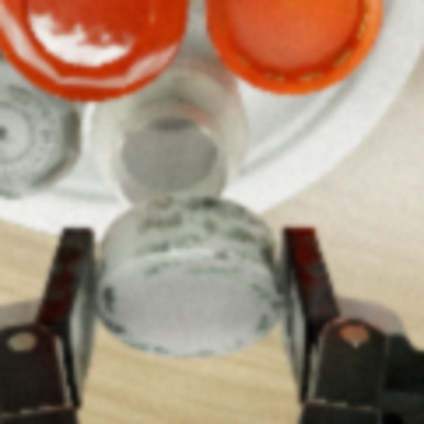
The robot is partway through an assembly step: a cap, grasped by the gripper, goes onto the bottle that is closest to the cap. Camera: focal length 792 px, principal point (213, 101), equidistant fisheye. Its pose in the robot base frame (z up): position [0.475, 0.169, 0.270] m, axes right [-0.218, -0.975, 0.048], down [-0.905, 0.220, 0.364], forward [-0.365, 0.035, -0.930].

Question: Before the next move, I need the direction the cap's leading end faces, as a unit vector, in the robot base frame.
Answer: [0.32, -0.08, -0.94]

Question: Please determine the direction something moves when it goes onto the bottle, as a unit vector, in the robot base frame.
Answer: [0.00, 0.00, -1.00]

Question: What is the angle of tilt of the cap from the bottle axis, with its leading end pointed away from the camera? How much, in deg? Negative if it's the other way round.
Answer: -19.3

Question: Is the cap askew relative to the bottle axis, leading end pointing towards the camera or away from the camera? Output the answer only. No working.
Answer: Towards

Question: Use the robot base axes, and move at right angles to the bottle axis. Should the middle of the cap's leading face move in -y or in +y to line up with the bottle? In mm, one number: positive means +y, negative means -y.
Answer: +4

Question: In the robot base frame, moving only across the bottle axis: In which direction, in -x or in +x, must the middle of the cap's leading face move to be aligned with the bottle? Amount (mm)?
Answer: 1 mm +x

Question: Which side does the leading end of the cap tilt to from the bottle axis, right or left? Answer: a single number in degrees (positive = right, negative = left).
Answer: +0.4
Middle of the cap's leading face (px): (187, 247)
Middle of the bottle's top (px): (168, 171)
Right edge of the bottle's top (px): (229, 171)
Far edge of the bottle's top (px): (170, 224)
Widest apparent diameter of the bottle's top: 119 px
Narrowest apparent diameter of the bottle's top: 107 px
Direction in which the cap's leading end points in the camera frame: [-0.04, -0.65, 0.76]
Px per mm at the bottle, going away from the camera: 3.4
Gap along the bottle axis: 38 mm
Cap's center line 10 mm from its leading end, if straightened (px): (188, 273)
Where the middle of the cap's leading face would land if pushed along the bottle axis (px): (185, 170)
